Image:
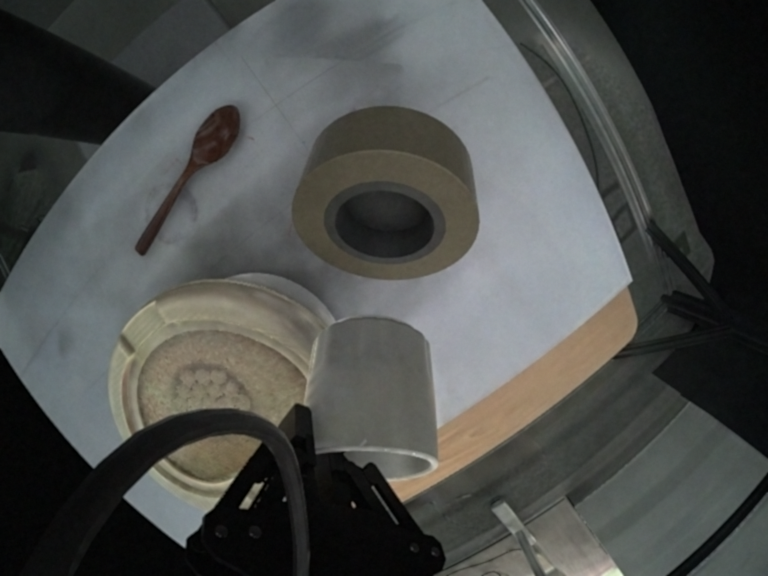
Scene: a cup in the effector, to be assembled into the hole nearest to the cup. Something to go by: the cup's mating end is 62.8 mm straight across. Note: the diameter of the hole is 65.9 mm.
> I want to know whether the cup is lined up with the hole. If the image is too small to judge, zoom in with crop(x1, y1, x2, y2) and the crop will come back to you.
crop(110, 80, 580, 550)
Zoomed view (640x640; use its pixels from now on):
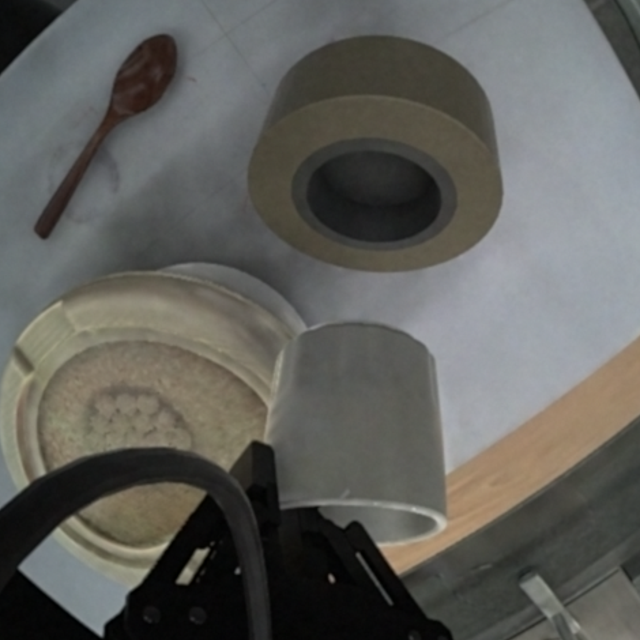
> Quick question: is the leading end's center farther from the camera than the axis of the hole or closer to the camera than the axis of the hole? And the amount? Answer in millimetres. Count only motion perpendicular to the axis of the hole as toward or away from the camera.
farther, 0.5 mm
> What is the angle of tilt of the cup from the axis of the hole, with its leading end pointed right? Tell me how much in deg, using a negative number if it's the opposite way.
-2.8
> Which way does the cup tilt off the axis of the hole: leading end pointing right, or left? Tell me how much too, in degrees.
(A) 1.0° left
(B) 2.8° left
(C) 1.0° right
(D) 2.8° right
B
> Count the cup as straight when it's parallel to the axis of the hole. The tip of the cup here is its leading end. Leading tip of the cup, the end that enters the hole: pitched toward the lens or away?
Away
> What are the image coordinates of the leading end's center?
[357, 360]
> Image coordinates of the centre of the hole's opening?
[373, 201]
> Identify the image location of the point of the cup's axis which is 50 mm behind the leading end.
[352, 481]
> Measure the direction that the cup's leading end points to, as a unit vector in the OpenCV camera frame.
[0.02, -0.75, 0.66]
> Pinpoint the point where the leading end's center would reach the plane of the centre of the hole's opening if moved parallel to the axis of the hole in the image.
[373, 201]
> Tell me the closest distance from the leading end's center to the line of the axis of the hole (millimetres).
0.5 mm
